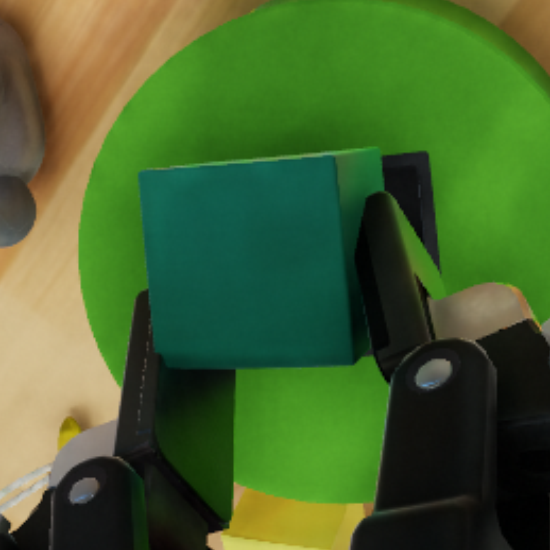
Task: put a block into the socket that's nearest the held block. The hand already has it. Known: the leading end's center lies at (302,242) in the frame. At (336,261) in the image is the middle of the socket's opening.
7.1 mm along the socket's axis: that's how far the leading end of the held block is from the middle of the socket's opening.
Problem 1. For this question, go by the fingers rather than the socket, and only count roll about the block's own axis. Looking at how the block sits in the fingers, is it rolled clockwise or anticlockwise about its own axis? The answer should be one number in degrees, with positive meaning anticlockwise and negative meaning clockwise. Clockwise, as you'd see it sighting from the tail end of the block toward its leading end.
-18
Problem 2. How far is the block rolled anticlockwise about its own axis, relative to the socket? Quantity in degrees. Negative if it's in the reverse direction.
0
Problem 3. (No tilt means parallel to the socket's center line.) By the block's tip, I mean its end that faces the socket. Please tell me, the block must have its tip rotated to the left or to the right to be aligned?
To the left.
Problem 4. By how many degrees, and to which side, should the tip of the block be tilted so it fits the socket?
11° to the left
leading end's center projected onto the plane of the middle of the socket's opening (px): (306,236)
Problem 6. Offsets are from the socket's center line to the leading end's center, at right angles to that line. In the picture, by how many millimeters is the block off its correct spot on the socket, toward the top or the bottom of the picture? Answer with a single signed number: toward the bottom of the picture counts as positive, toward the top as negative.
-4.3 mm
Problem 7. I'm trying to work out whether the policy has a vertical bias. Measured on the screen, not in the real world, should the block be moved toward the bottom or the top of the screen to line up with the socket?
Bottom
